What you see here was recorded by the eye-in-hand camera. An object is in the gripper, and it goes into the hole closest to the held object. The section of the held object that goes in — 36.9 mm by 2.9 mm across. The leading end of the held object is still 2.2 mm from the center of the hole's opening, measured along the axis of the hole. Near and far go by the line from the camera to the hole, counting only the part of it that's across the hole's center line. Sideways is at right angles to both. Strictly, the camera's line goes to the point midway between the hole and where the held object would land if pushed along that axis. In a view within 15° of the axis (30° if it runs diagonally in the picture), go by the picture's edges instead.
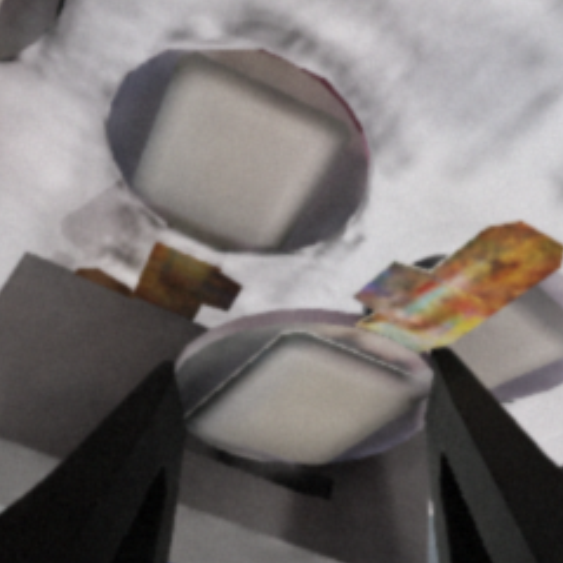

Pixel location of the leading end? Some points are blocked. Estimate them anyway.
[238, 448]
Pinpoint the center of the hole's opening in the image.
[234, 454]
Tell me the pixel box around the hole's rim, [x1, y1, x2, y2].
[127, 403, 333, 499]
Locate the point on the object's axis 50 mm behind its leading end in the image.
[425, 308]
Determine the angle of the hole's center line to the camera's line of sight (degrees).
30.2°
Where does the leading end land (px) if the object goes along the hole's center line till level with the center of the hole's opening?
[233, 453]
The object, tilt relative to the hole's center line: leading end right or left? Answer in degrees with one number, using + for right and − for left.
-6.6
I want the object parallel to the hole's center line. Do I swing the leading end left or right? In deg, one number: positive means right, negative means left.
6.6
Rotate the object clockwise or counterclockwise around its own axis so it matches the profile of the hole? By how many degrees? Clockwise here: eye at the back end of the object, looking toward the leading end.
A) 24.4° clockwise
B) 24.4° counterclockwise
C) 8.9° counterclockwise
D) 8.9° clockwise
D
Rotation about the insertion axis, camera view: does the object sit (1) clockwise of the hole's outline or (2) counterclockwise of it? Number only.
2
